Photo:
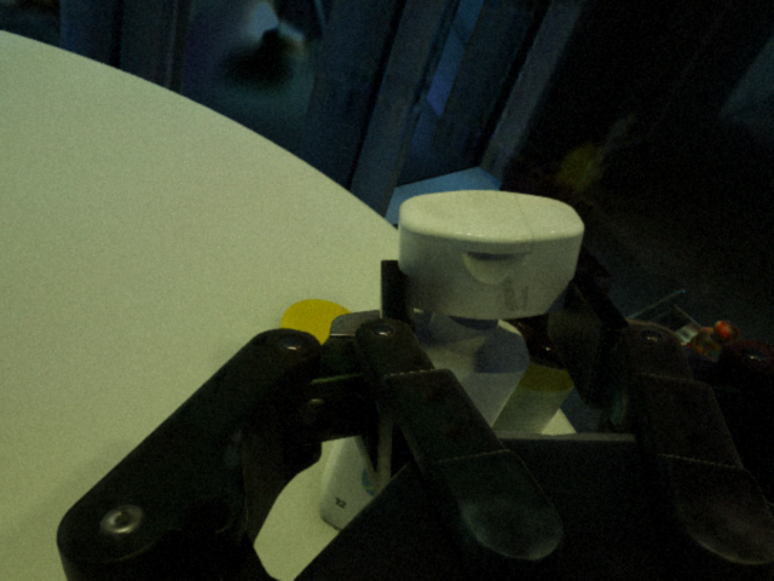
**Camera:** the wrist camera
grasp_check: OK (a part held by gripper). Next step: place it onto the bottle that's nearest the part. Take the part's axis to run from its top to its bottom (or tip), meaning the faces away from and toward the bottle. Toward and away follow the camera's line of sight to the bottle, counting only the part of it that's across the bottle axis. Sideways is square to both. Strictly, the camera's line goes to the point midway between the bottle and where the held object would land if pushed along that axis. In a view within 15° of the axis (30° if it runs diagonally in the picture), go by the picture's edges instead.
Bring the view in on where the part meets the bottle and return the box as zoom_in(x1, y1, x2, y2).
zoom_in(330, 110, 600, 380)
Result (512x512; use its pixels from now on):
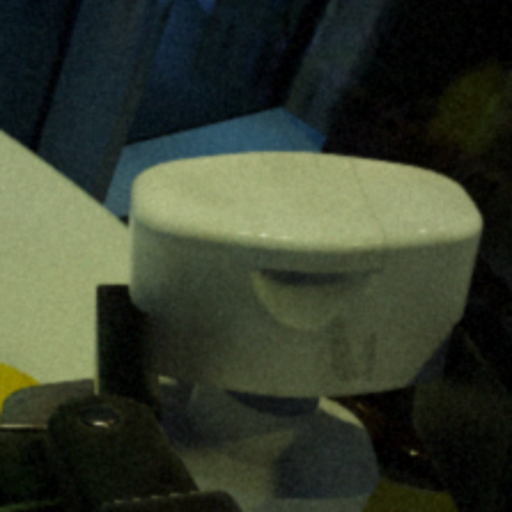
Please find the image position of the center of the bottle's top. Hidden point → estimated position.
[265, 374]
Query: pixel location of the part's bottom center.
[286, 339]
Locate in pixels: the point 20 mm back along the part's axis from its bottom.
[302, 214]
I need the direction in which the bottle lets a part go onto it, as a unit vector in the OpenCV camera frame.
[-0.28, 0.76, 0.59]
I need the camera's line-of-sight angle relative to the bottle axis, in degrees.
55.6 deg
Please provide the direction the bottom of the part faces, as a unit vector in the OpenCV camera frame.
[-0.03, 0.85, 0.52]
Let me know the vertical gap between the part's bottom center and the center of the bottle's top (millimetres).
9.3 mm
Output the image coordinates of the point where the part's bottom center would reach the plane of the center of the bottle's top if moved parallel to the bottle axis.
[263, 387]
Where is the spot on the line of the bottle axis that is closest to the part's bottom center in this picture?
[287, 328]
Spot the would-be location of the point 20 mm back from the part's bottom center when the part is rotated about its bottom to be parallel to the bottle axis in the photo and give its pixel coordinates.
[341, 226]
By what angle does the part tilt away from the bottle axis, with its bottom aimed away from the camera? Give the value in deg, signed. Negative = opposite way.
-0.4
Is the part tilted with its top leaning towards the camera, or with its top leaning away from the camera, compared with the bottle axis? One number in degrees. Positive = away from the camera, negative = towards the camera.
0.4
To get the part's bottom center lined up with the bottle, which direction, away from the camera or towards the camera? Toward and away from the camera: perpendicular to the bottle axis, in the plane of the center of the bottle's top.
away
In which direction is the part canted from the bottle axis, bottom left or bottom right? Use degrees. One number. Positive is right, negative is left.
15.9
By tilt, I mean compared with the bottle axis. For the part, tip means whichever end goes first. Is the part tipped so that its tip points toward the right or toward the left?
Its tip points toward the right.
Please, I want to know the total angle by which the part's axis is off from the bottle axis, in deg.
15.9 deg
